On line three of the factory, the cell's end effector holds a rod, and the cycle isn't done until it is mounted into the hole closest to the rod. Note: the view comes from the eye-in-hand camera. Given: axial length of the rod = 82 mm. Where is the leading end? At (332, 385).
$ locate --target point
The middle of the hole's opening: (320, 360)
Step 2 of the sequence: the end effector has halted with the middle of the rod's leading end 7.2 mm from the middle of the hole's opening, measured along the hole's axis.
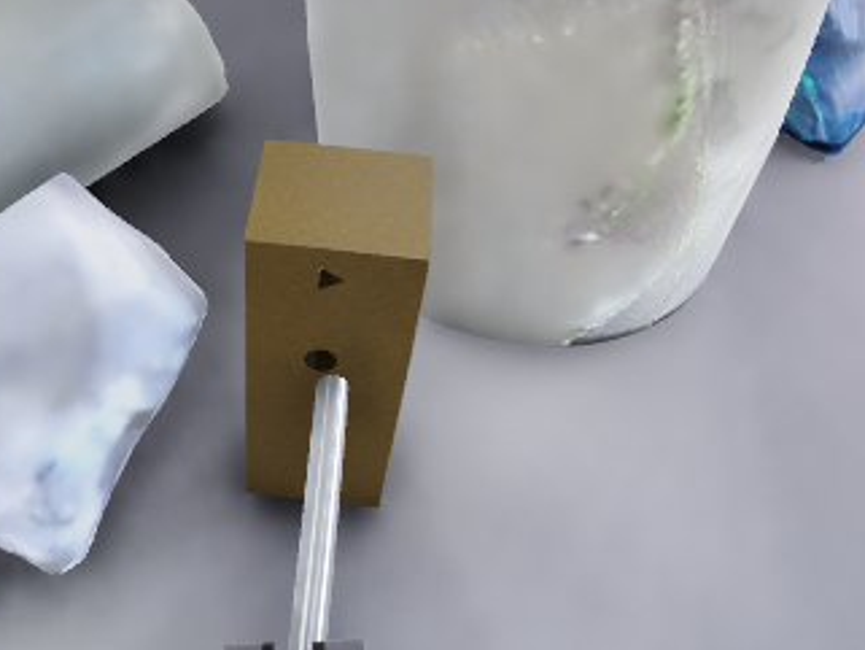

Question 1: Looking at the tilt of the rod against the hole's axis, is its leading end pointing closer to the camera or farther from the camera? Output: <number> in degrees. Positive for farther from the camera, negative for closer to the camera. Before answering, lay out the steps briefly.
If it were straight, the rod would be seen about 52° from end-on
It's seen about 52° from end-on
Its back end leans 52 - 52 = 0°
Final answer: 0
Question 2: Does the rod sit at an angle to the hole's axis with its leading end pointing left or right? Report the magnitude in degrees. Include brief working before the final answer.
Leading end at (332, 385)
50 mm back along its center line: (307, 638)
If it were straight, that would be at (302, 637)
The difference has a component of 5.3 px right
At about 6.46 px/mm, that's 5.3 / 6.46 = 0.8 mm
Its back end leans asin(0.8 / 50) = 1° that way, so its leading end points left
Final answer: Left, 1 deg
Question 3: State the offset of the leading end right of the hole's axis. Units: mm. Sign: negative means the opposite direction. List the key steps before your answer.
Leading end at (332, 385), hole at (320, 360)
Gap along the axis ≈ 7.2 mm
Pushed straight in, it lands at (335, 355)
Its miss has a component of 14.3 px right
Scale that way ≈ 5.3 px/mm
Offset = 14.3 / 5.3 = 2.7 mm
Final answer: 2.7
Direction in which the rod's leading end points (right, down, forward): [0.11, -0.79, 0.60]
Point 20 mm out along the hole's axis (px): (310, 447)
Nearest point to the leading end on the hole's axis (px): (317, 390)
